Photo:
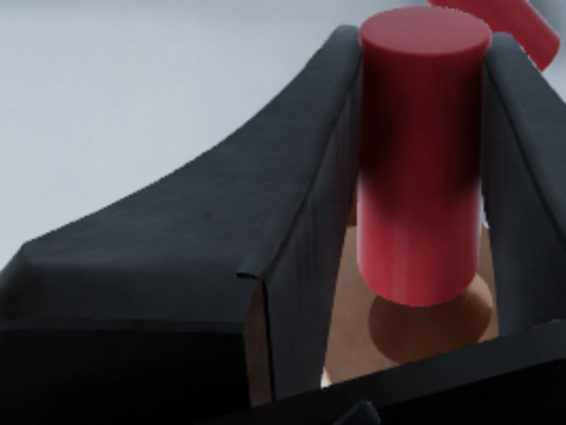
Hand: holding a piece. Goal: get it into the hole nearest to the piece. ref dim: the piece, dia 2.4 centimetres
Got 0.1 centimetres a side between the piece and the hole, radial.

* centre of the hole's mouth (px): [430, 309]
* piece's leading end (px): [418, 258]
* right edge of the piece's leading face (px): [477, 253]
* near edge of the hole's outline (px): [440, 364]
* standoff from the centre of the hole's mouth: 14 mm
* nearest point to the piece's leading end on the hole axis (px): [419, 252]
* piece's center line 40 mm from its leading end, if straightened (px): [383, 76]
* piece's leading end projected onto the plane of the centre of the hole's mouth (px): [429, 316]

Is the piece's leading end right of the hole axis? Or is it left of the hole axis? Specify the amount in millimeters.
0 mm

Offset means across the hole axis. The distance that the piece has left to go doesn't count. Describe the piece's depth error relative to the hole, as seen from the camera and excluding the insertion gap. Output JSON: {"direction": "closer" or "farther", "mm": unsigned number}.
{"direction": "closer", "mm": 2}

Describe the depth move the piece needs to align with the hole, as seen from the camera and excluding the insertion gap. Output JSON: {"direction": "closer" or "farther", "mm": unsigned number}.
{"direction": "farther", "mm": 2}

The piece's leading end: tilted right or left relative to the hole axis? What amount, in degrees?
left, 11 deg

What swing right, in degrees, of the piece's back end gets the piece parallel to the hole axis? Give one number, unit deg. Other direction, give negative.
-11
